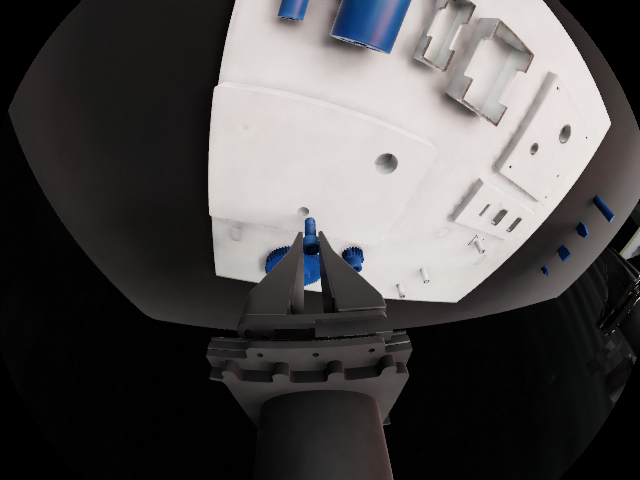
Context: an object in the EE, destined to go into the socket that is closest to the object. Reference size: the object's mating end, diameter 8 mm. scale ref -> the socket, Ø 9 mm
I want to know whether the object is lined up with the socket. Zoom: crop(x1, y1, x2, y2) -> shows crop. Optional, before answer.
crop(270, 180, 370, 280)
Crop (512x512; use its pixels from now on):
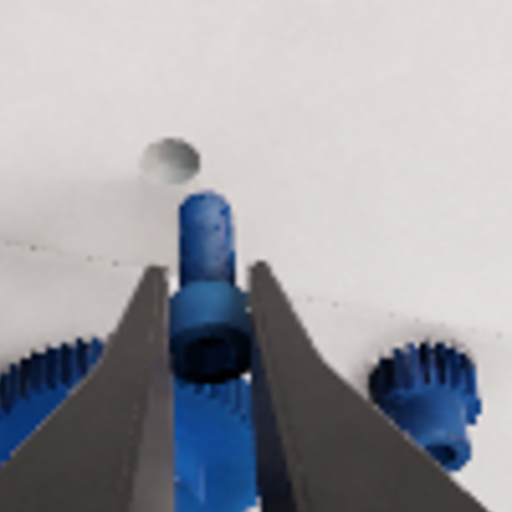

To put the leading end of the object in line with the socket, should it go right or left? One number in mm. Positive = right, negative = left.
-5.4

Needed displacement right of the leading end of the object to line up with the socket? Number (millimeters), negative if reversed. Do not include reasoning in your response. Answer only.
-5.4

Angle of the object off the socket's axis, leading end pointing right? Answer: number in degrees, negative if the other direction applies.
-1.6
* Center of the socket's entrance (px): [170, 162]
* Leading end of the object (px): [205, 211]
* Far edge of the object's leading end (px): [204, 232]
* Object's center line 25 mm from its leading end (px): [209, 338]
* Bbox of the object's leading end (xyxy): [177, 190, 232, 232]
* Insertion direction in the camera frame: [-0.03, -0.73, 0.68]
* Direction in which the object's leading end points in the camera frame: [-0.05, -0.72, 0.69]
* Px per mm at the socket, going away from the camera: 5.1
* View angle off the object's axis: 41.9°
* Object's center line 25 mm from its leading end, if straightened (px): [204, 340]
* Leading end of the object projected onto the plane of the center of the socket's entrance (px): [205, 170]
